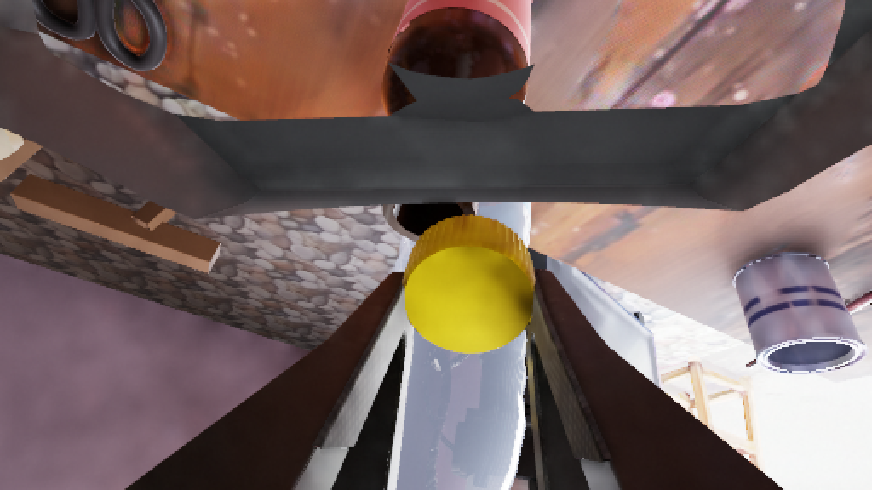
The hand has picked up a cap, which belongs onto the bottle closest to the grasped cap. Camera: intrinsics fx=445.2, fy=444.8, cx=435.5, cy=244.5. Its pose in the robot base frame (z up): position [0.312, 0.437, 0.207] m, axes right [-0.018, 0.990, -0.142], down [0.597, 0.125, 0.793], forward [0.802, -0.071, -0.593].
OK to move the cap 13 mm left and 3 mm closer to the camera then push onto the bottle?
No. Tilt the cap's back end 26.0° farther from the camera, pivoting on its leading end. Then make that move, and slide it straight on.
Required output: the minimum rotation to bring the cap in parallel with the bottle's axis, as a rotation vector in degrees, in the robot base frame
[2, 26, 0]
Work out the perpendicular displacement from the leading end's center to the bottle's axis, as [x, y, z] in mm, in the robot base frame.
[-3.5, -12.4, 0.0]
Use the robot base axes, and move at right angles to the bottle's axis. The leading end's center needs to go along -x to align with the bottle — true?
Yes
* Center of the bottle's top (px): (428, 216)
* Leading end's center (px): (469, 271)
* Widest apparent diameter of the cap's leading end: 124 px
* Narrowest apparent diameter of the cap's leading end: 107 px
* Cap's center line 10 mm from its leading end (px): (468, 293)
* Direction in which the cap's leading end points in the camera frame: [0.09, -0.46, 0.89]
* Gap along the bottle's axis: 13 mm
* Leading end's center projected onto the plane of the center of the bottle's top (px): (474, 230)
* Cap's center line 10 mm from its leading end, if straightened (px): (465, 306)
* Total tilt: 26.0°
